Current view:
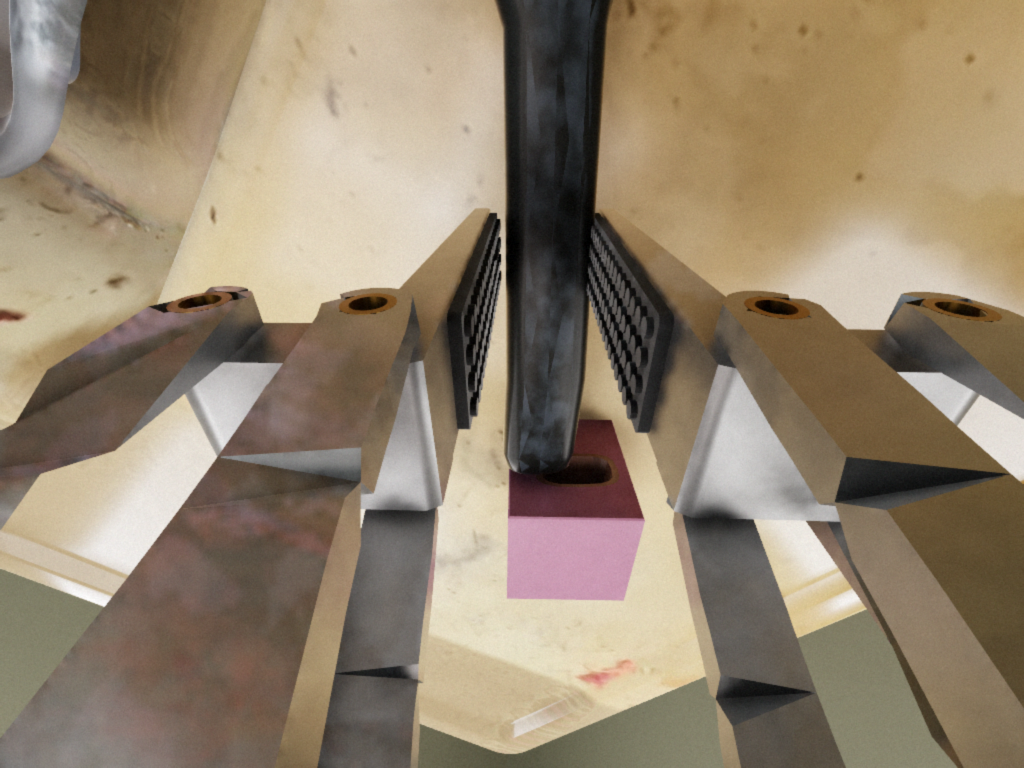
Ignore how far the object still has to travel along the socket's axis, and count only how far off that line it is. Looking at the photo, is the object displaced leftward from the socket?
Yes
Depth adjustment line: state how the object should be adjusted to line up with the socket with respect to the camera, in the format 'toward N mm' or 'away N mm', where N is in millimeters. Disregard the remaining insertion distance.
away 3.1 mm
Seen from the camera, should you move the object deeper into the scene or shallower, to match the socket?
Deeper
